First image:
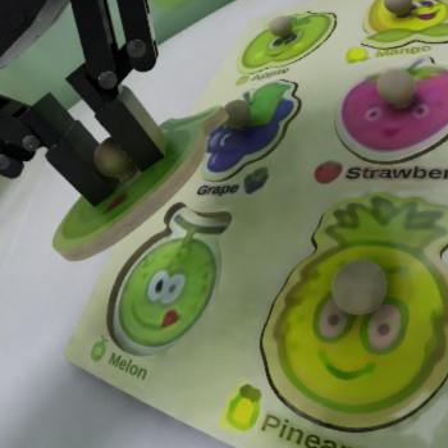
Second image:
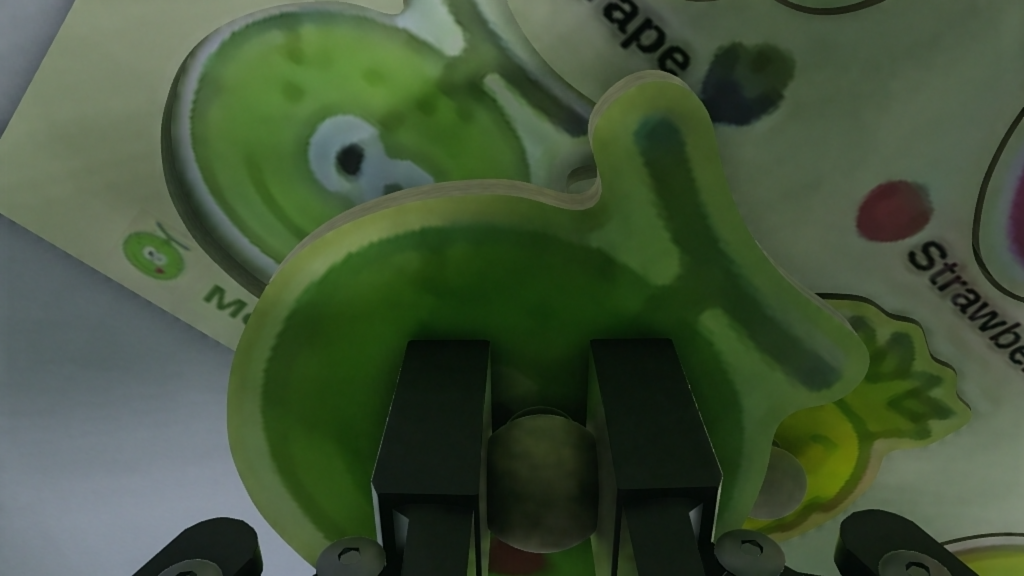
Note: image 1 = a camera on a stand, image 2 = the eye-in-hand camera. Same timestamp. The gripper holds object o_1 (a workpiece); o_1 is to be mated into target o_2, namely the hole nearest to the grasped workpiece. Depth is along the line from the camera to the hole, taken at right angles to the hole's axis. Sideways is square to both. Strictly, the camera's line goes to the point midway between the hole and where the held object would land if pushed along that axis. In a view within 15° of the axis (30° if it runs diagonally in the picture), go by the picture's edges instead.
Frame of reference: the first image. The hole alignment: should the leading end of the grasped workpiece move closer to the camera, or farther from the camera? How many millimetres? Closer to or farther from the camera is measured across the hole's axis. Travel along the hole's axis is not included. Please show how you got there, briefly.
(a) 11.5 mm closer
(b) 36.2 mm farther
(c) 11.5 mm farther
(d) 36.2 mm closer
The first image: leading end at (141, 178), hole at (164, 270)
The second image: leading end at (541, 383), hole at (389, 169)
Let g be the gap along the axis, d the offset away from the first image's camera, and s the offset downward in the first image
s ≈ -18.2 mm
In the first image it looks 21.3 mm out along the axis: 0.81 g + 0.58 d + 0.04 s = 21.3
In the second image it looks 14.6 mm out along the axis: 0.55 g - 0.56 d + 0.62 s = 14.6
Solving: g = 35.4 mm, d = -11.5 mm
Final answer: c
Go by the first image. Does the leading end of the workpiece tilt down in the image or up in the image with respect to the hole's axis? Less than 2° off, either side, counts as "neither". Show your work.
Leading end at (141, 178)
10 mm back along its center line: (119, 152)
If it were straight, that would be at (116, 157)
The difference has a component of 5.7 px up in the image
At about 3.62 px/mm, that's 5.7 / 3.62 = 1.6 mm
Its rear end leans asin(1.6 / 10) = 9° that way, so its leading end points down in the image
Final answer: down
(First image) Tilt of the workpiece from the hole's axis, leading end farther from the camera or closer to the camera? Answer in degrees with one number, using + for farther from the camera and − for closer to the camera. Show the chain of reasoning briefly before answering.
Leading end at (141, 178)
10 mm back along its center line: (119, 152)
If it were straight, that would be at (116, 157)
The difference has a component of 2.0 px farther from the camera
At about 1.28 px/mm, that's 2.0 / 1.28 = 1.6 mm
Its rear end leans asin(1.6 / 10) = 9° that way, so its leading end points closer to the camera
Final answer: -9
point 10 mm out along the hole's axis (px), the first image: (145, 256)
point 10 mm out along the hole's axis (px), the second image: (374, 212)
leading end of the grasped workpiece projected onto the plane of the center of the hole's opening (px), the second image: (552, 189)
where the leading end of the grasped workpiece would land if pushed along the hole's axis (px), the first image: (213, 242)
